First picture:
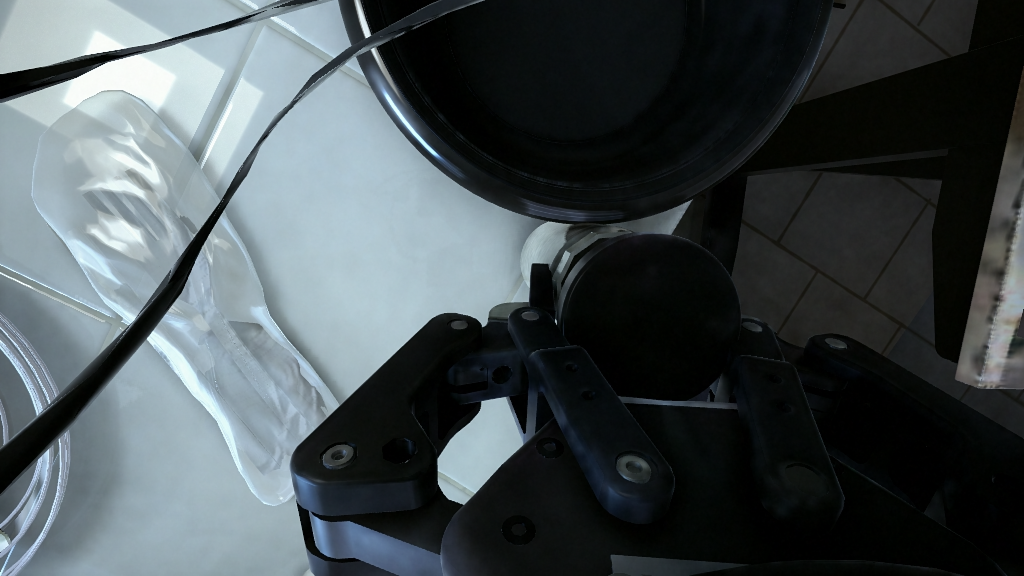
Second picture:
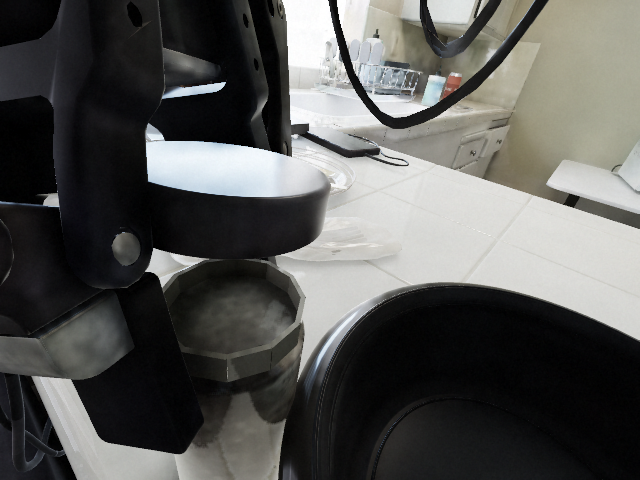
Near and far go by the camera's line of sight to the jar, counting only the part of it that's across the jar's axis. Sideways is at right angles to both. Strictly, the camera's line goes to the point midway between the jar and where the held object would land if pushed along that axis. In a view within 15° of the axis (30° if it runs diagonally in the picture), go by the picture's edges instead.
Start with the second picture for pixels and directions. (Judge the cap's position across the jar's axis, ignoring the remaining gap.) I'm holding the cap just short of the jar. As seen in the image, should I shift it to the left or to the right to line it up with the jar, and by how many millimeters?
To the right, 1.2 mm
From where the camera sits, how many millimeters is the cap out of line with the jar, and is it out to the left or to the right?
1.2 mm, to the left
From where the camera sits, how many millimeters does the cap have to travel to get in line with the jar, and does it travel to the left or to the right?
1.2 mm, to the right
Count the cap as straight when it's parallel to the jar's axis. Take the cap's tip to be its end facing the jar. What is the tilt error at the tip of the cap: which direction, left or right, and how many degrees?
Left, 3°
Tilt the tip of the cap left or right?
Right
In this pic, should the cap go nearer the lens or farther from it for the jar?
Nearer
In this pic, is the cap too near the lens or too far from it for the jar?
Too far
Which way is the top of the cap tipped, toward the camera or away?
away
